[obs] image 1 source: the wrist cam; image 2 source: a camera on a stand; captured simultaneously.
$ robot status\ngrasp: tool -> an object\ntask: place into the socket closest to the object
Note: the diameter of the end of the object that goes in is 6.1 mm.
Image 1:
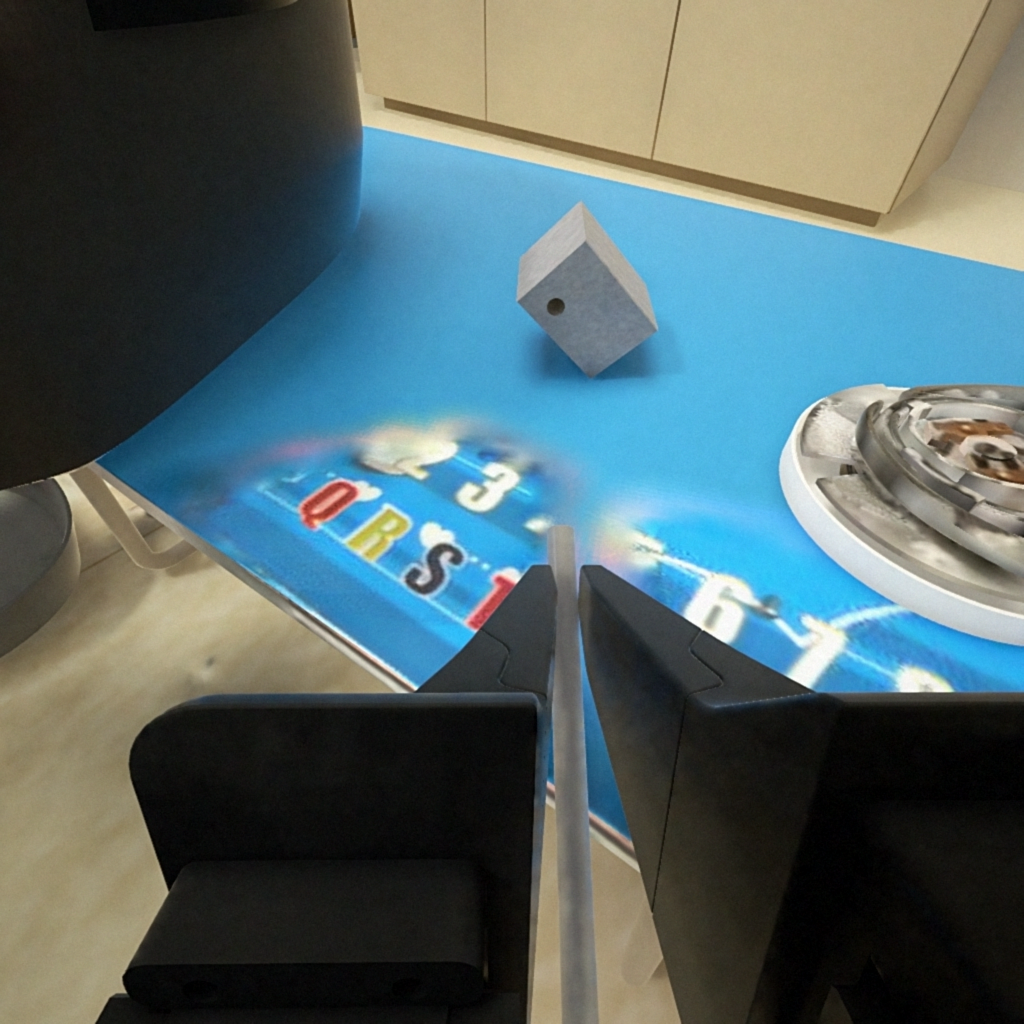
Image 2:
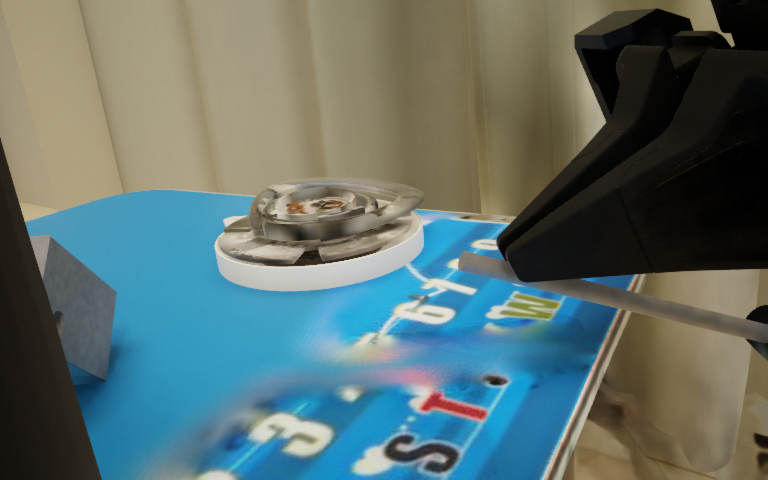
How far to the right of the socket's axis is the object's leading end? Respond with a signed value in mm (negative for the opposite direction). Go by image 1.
0

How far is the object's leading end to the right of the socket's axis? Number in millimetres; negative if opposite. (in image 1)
0

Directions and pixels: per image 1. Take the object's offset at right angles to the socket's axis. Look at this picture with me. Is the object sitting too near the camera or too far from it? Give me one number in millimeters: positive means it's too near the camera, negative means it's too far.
+8 mm

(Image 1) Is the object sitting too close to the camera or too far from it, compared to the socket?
Too close

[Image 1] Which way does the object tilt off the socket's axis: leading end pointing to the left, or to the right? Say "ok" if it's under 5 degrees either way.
ok

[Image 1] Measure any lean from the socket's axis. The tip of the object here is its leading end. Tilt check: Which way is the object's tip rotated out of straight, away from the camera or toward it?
The tip is rotated 21° toward the camera.

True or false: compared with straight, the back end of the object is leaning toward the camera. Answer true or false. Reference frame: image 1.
false

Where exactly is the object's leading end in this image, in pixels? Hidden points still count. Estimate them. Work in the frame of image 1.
(560, 528)

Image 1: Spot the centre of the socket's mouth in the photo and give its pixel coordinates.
(555, 306)

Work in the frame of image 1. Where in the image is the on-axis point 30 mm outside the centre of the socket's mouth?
(556, 347)

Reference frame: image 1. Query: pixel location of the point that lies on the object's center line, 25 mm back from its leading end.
(565, 643)

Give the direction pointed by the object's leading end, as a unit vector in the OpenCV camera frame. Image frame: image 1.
[-0.01, -0.92, 0.39]

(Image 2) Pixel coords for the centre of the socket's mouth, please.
(58, 322)

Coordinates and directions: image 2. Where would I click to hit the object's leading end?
(461, 260)

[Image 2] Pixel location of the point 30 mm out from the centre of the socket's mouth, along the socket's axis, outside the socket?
(158, 313)

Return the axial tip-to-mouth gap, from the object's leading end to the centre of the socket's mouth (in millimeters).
121

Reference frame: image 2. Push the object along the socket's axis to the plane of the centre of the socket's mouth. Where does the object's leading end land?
(49, 298)

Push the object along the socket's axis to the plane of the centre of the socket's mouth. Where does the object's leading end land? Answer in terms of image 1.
(555, 285)
